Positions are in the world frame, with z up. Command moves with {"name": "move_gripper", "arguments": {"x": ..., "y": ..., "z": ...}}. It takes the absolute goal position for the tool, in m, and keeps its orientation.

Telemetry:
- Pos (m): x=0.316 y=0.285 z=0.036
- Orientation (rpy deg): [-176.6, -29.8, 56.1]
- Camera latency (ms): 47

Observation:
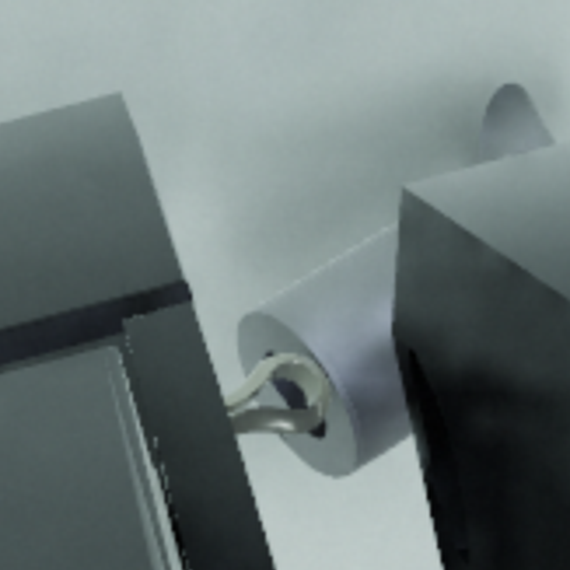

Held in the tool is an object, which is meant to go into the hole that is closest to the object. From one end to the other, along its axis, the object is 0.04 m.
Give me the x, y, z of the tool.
x=0.316 y=0.285 z=0.036
